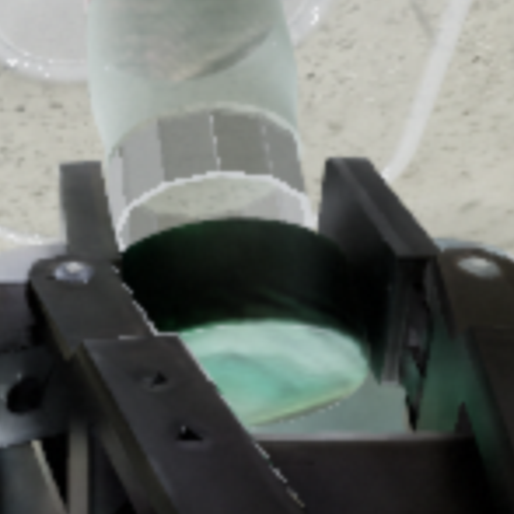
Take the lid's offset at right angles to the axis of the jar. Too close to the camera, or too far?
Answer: Too close.
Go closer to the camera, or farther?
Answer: Farther.
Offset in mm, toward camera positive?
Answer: 8.5 mm
